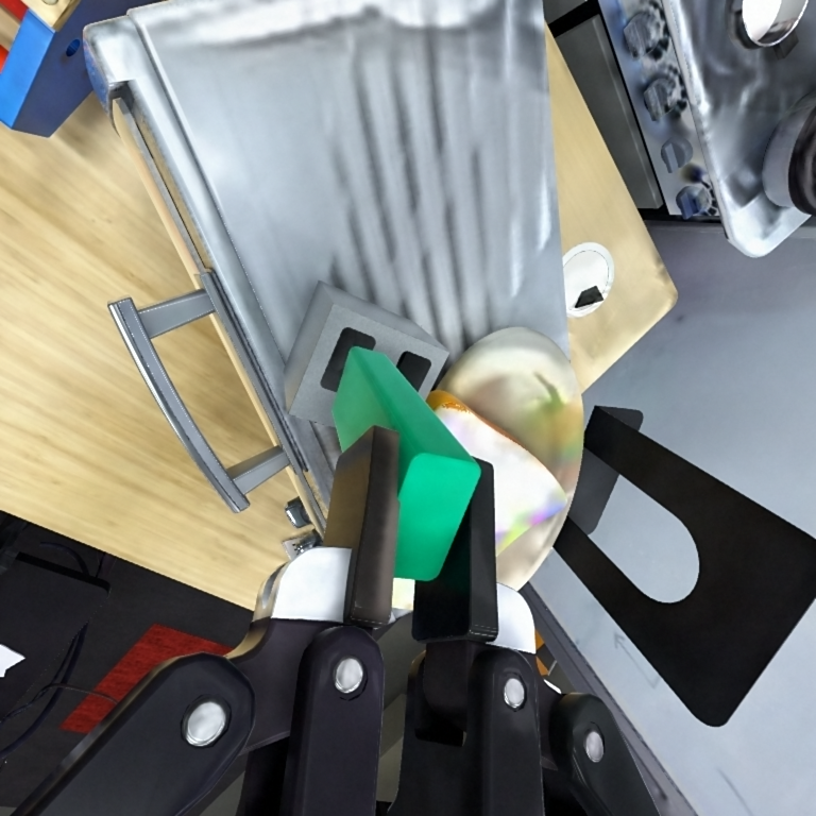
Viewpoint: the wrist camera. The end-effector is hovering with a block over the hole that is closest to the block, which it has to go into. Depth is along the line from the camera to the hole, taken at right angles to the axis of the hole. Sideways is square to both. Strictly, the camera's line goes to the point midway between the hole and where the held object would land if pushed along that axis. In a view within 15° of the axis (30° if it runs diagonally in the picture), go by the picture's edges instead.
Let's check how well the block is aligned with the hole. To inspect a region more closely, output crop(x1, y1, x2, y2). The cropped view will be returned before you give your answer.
crop(240, 280, 550, 590)
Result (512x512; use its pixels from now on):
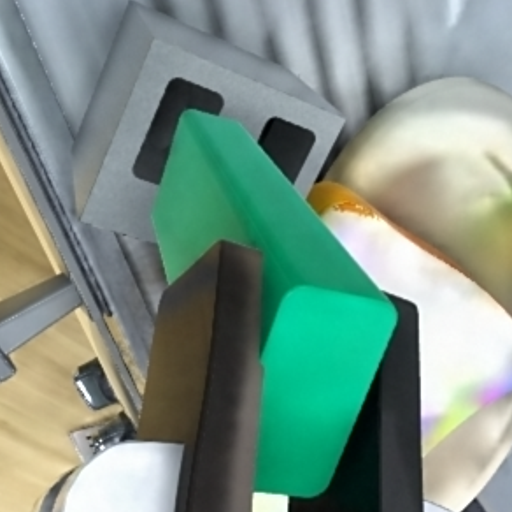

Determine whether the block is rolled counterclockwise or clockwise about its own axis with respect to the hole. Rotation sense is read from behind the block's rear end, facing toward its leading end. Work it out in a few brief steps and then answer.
Across its leading end, its midline runs from (165, 165) to (227, 180)
Matched to the hole, that would run from (166, 162) to (226, 183)
So it's rolled about 6° counterclockwise
Answer: Counterclockwise

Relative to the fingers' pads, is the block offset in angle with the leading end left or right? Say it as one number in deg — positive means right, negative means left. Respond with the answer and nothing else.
+1

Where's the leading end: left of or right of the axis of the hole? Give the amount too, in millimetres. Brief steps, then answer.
Leading end at (196, 173), hole at (177, 136)
Gap along the axis ≈ 26.1 mm
Pushed straight in, it lands at (178, 136)
Its miss has a component of 0.6 px right
Scale that way ≈ 3.78 px/mm
Offset = 0.6 / 3.78 = 0.2 mm
Answer: Right, 0.2 mm

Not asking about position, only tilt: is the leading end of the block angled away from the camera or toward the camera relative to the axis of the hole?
Away

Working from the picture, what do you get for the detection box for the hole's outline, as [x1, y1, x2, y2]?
[128, 74, 227, 193]

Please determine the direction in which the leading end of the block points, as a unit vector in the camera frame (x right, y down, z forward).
[-0.25, -0.35, 0.90]

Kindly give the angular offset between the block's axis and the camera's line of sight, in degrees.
20 degrees

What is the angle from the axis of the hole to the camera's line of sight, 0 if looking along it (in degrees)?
21 degrees

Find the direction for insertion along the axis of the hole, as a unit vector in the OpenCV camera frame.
[-0.28, -0.42, 0.86]

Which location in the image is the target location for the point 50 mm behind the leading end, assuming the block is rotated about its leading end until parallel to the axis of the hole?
(250, 281)
